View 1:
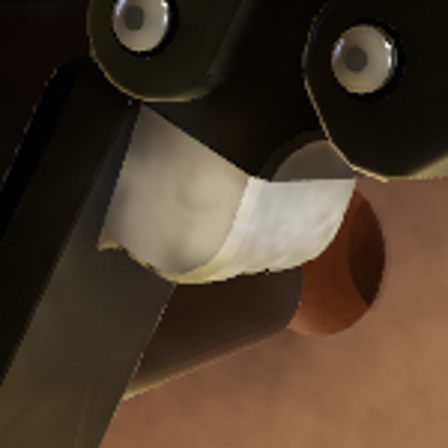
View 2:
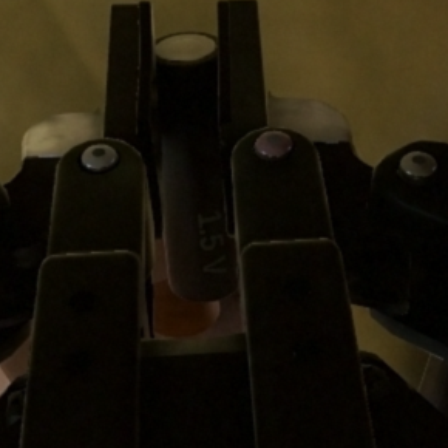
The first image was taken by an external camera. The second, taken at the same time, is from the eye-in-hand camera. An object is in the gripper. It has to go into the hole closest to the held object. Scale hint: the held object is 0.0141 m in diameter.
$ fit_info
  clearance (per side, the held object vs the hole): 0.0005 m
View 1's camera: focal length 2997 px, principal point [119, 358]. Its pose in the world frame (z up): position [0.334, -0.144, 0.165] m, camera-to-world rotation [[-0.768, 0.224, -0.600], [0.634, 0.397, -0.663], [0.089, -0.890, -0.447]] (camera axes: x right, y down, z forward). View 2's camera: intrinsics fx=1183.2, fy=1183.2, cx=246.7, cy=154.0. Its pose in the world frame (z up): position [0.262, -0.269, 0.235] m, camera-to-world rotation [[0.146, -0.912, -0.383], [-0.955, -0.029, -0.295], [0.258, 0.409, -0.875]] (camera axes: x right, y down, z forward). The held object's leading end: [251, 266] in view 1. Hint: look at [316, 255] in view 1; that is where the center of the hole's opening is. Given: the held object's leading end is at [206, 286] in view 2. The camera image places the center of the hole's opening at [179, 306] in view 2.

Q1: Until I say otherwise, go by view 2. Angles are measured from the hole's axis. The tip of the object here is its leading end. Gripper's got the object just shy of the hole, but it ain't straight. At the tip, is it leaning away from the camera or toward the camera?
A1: Toward
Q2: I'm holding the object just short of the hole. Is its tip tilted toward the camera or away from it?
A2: Toward the camera.
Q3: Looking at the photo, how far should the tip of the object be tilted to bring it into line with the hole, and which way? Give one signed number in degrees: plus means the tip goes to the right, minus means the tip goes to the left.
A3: -5.9°
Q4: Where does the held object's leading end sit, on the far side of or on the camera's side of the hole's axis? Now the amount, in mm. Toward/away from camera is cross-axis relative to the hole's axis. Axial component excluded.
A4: 4.6 mm to the far side
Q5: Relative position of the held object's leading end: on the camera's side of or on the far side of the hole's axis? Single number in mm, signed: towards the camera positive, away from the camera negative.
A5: -4.6
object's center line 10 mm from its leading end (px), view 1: [191, 288]
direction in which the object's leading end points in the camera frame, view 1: [0.59, -0.23, 0.77]
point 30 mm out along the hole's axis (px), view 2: [181, 186]
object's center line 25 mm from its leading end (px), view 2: [196, 175]
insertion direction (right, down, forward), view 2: [-0.05, 0.77, 0.64]
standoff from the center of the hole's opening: 0.8 mm
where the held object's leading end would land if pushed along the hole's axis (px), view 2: [206, 289]
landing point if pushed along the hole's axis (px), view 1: [256, 265]
